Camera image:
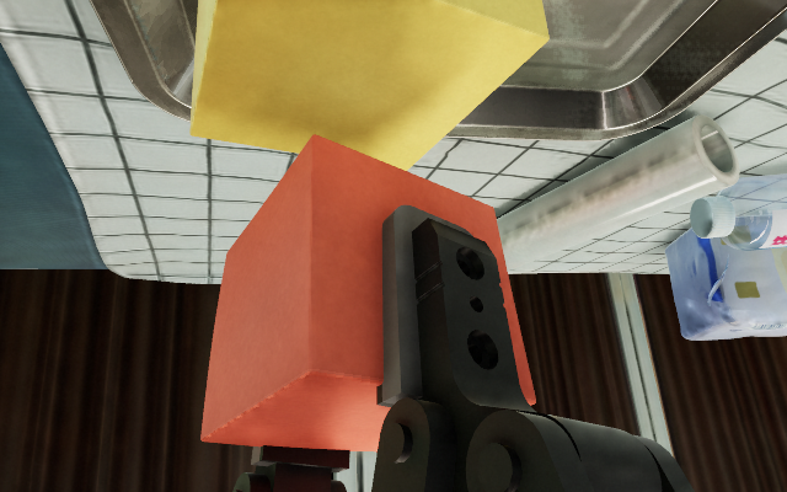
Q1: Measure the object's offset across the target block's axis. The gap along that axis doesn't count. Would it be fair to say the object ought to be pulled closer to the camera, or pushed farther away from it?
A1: pulled

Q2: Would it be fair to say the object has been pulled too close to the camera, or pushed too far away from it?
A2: pushed

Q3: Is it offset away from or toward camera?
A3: Away

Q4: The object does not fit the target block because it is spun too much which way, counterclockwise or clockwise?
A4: clockwise

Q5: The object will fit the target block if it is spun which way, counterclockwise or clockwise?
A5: counterclockwise

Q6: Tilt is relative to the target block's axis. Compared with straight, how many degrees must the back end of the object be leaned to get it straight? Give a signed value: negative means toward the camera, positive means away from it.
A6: +14.7°

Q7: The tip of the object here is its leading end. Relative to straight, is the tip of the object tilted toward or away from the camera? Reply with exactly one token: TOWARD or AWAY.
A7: AWAY
